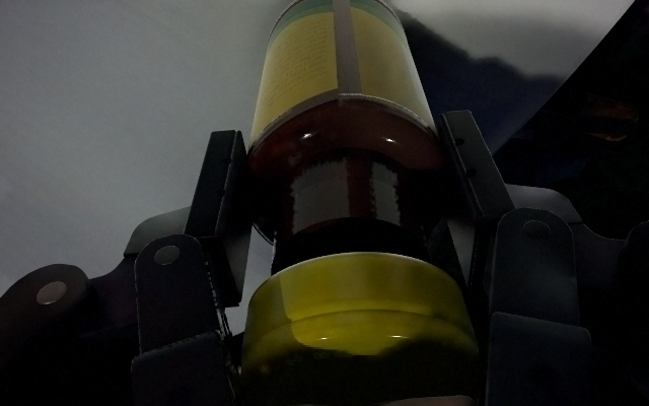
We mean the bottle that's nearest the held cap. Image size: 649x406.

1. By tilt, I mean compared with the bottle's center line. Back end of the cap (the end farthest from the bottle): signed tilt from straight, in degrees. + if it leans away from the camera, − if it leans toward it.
7°
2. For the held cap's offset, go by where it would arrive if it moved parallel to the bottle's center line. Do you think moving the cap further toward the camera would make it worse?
Yes
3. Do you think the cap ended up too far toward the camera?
Yes
